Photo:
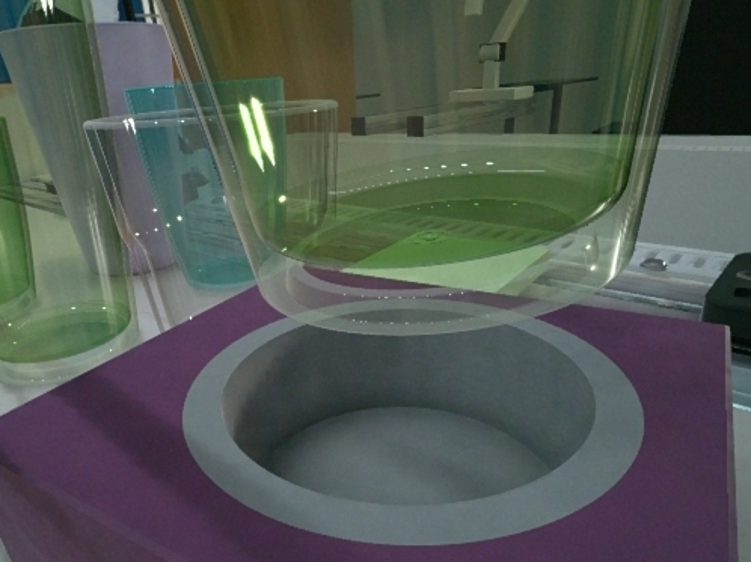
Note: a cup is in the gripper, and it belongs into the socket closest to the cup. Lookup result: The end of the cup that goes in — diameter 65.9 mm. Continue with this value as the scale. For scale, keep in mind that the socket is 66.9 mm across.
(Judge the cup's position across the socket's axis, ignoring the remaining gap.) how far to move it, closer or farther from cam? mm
closer, 2.0 mm
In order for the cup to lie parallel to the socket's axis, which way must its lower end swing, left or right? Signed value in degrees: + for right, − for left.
-5
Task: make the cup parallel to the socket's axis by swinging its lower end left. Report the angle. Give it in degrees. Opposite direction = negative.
5
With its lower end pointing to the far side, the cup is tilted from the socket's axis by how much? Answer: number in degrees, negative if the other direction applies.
2
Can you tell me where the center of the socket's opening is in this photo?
[399, 378]
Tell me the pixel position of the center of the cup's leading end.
[432, 256]
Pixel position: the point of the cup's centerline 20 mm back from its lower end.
[422, 133]
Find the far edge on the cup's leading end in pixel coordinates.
[428, 210]
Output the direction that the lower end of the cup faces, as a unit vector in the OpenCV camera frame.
[0.16, 0.88, 0.45]
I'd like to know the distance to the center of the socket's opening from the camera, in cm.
10.3 cm
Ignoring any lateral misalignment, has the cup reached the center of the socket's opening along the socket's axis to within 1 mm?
No
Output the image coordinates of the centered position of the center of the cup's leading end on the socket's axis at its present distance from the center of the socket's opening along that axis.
[398, 260]
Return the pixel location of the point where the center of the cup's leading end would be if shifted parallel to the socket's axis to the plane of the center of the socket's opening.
[430, 373]
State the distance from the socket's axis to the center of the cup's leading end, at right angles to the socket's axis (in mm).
6.1
